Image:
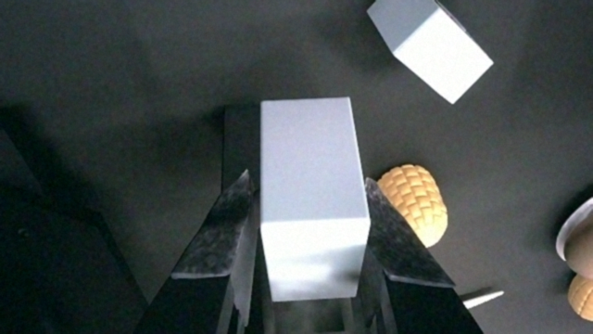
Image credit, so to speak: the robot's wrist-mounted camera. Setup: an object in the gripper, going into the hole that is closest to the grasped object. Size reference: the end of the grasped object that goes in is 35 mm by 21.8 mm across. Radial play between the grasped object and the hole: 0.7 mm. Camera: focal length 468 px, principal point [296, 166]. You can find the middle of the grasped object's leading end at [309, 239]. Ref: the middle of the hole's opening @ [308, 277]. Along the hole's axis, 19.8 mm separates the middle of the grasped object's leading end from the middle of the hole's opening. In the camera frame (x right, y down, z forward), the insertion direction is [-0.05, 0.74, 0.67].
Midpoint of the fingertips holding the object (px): [309, 191]
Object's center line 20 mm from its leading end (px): [309, 197]
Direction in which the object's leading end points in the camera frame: [0.02, 0.62, 0.79]
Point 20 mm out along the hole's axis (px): [313, 234]
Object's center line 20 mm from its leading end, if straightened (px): [315, 186]
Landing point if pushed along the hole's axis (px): [305, 281]
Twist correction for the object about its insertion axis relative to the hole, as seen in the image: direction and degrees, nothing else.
counterclockwise 3°
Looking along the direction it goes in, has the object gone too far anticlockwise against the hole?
No
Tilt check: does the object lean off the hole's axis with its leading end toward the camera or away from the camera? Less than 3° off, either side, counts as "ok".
Away
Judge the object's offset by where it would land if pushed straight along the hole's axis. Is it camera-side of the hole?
Yes.
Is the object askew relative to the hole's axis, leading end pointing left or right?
Right
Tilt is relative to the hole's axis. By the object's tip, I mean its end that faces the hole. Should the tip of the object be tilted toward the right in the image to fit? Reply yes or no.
no
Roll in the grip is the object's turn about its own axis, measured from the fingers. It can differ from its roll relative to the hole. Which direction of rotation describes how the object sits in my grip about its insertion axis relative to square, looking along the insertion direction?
Counterclockwise
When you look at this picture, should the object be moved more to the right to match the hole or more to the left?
right
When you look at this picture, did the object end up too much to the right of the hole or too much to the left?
left
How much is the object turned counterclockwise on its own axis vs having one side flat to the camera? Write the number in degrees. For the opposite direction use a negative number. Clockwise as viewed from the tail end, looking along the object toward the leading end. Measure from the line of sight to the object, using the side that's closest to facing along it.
4
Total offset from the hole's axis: 1.9 mm
